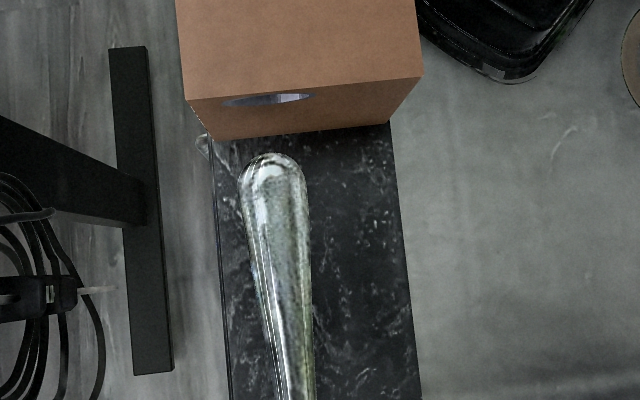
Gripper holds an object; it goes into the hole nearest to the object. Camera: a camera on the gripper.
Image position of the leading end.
(269, 154)
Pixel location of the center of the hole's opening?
(269, 99)
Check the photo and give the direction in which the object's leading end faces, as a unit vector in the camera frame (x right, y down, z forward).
[-0.12, -0.94, 0.33]
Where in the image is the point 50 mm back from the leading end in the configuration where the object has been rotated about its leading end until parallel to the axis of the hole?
(286, 306)
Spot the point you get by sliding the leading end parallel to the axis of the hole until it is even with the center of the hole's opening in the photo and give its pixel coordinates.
(262, 93)
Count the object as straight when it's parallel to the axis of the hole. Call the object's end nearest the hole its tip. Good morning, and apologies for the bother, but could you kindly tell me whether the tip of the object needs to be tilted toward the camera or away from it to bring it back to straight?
Toward
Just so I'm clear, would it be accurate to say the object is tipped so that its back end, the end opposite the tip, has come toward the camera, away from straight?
Yes
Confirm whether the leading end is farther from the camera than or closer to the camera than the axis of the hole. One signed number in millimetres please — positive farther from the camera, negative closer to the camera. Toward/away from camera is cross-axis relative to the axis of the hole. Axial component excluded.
-7.7
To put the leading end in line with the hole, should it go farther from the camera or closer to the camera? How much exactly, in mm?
farther, 7.7 mm
